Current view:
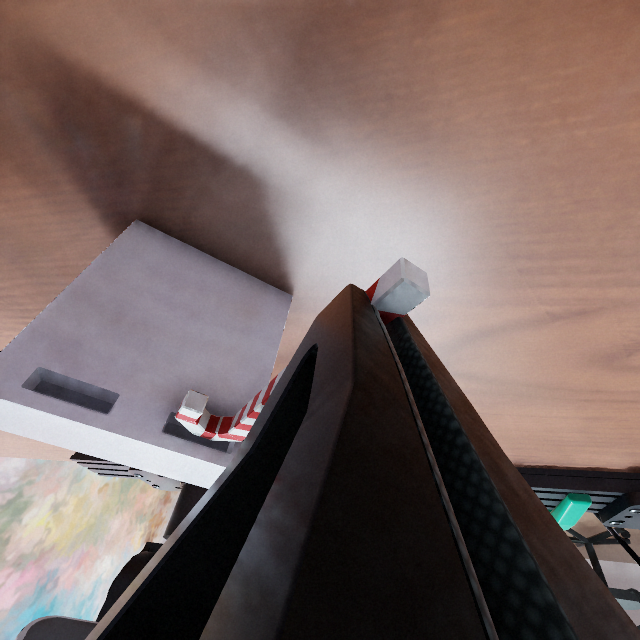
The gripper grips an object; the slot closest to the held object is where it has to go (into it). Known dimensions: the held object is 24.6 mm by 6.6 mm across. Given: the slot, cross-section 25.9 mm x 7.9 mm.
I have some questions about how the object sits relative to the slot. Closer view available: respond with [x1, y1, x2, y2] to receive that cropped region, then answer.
[160, 260, 370, 470]
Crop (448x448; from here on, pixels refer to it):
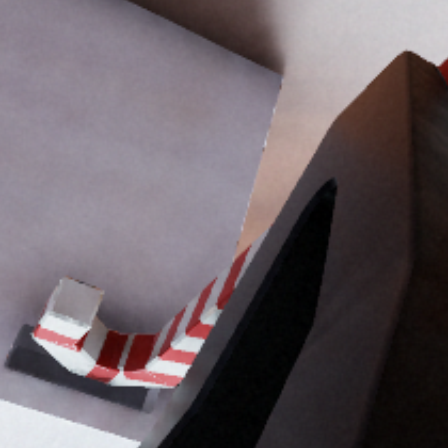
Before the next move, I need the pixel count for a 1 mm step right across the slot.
6.0
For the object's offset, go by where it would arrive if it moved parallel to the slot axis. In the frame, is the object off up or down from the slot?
up
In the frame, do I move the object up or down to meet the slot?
down
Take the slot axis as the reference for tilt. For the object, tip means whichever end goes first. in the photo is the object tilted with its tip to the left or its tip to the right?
left
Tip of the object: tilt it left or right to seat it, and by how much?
Right by 3°
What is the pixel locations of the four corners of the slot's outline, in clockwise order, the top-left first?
x=23, y=322, x=165, y=371, x=151, y=414, x=1, y=366
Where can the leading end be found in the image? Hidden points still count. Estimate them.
x=96, y=360
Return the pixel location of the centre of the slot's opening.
x=88, y=369
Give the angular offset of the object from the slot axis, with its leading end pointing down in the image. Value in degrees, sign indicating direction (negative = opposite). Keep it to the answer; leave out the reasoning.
-1
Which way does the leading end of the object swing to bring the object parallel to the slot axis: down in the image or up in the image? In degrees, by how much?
1 degree down
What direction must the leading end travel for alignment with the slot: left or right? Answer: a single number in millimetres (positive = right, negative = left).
-1
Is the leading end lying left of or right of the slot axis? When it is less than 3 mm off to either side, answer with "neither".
neither
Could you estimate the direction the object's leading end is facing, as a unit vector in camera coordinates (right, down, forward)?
[-0.53, 0.53, 0.66]
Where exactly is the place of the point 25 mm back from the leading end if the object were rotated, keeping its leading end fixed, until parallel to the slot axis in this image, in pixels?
x=138, y=304
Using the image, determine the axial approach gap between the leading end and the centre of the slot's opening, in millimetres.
1
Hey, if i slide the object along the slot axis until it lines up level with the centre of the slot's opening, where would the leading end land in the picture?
x=95, y=362
